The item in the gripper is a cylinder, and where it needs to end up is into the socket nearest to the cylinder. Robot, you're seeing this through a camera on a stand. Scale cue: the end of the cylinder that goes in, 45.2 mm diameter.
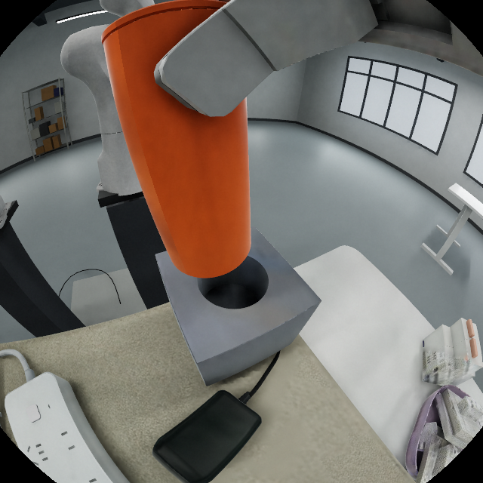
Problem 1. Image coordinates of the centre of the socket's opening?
(232, 278)
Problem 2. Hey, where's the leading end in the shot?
(209, 244)
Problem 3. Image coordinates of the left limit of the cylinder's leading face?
(170, 246)
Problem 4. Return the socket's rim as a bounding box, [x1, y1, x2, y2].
[196, 252, 268, 309]
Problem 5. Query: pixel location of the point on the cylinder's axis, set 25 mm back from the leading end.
(201, 207)
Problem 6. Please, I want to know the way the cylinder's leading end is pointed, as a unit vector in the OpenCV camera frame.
[0.05, 0.69, 0.73]
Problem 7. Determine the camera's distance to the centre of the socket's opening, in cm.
14.4 cm
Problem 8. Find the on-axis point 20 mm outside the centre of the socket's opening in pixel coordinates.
(234, 257)
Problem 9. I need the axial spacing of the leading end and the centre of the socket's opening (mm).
34.8 mm
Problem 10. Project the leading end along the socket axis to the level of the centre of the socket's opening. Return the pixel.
(210, 282)
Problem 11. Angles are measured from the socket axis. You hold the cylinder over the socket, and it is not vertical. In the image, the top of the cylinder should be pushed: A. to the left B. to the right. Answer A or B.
B
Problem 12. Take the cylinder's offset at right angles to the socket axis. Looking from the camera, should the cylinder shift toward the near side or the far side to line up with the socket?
Far side
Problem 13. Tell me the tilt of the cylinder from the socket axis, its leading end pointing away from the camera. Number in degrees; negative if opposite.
5
